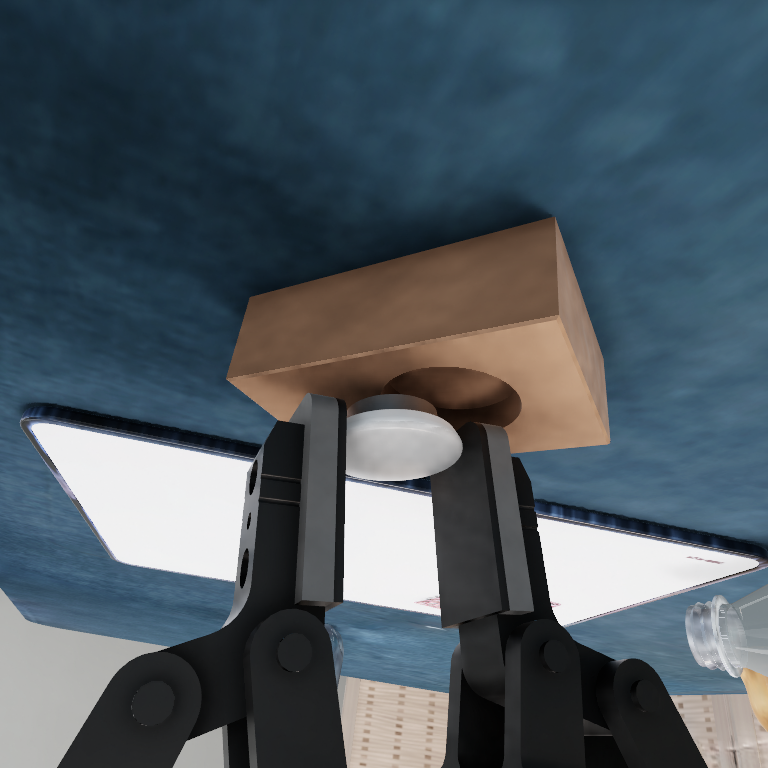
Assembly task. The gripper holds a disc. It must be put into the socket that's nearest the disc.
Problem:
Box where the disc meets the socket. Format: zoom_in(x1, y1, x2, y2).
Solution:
zoom_in(250, 210, 710, 670)
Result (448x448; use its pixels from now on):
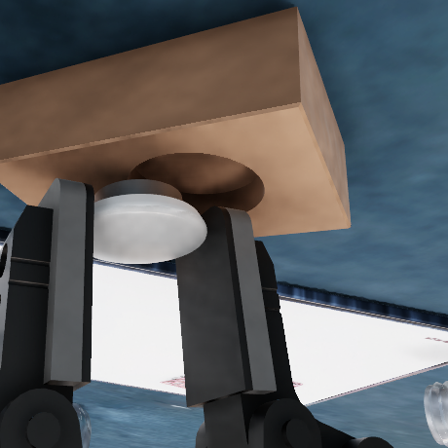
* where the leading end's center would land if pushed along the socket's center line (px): (139, 184)
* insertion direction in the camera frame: [0.12, -0.85, 0.51]

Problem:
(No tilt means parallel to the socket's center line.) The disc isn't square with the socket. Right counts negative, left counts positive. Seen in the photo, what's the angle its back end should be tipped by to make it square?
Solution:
7.6°

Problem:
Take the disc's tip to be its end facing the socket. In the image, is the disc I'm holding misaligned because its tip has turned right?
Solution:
No
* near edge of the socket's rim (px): (201, 153)
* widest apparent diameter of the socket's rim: 138 px
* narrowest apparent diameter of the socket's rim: 67 px
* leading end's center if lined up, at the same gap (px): (193, 206)
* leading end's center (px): (137, 200)
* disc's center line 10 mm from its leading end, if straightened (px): (132, 243)
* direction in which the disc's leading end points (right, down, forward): [-0.02, -0.87, 0.50]
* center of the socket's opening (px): (194, 189)

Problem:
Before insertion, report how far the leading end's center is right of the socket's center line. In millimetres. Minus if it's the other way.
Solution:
-12.1

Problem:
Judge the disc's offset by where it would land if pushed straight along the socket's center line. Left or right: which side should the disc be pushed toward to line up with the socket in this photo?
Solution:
right
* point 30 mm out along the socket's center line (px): (185, 325)
